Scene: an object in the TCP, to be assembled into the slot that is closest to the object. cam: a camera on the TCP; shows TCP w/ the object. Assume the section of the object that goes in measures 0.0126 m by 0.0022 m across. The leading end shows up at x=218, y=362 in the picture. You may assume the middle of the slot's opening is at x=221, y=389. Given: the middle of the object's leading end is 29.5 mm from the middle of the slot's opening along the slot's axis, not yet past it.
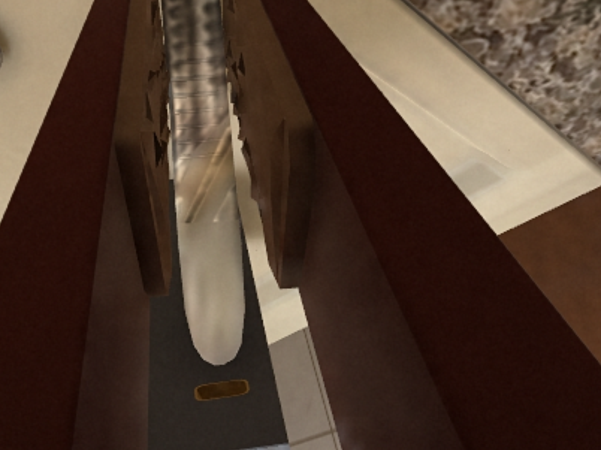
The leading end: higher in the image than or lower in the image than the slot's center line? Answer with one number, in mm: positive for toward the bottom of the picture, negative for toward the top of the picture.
2
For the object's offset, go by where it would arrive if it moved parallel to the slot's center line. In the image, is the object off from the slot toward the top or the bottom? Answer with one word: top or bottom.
bottom
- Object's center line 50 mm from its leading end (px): x=204, y=175
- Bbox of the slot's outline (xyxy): [196, 380, 246, 399]
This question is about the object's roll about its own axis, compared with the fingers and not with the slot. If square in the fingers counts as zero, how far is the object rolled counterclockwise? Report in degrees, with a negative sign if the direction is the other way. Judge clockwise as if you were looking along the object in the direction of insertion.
-1
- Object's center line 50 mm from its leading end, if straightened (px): x=174, y=257
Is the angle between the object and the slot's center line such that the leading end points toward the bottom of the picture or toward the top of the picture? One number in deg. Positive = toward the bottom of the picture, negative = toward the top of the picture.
18
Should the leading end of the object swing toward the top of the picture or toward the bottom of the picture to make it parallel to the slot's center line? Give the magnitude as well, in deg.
Up, 18°
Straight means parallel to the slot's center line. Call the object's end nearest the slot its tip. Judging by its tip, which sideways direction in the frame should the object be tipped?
Right
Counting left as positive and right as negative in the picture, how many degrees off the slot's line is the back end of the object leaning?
-6°
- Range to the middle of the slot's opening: 15.2 cm
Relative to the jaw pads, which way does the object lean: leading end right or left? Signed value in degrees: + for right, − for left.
-1
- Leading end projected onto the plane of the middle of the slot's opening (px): x=234, y=398
